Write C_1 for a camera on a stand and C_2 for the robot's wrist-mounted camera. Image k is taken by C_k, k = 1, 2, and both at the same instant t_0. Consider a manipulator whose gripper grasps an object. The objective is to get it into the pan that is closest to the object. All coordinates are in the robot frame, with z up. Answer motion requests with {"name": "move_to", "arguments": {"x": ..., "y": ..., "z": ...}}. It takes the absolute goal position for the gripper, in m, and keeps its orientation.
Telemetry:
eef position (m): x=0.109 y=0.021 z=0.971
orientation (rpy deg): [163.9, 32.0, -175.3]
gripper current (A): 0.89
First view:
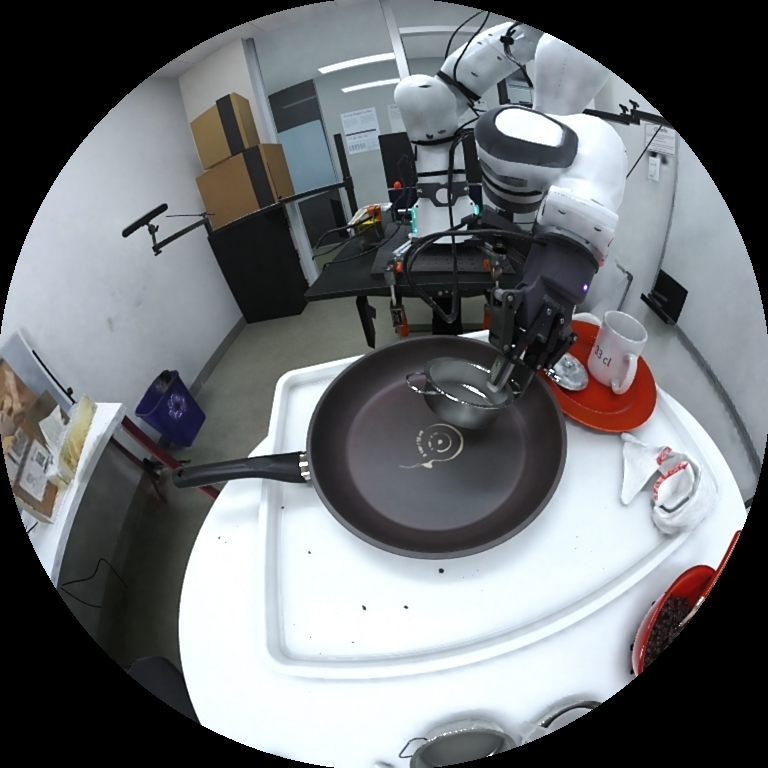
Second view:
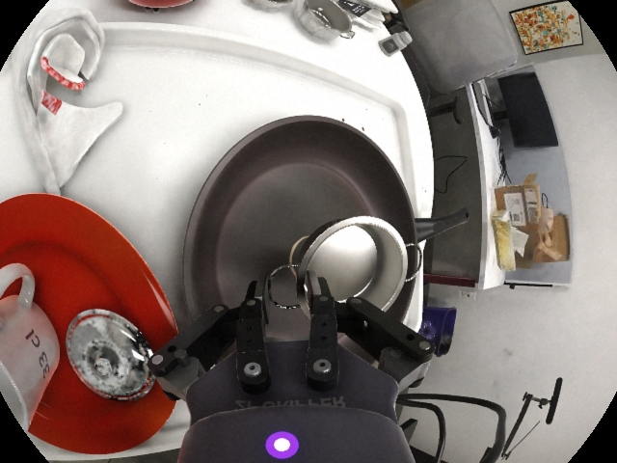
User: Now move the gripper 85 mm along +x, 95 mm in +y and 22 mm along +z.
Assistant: {"name": "move_to", "arguments": {"x": 0.194, "y": 0.116, "z": 0.993}}
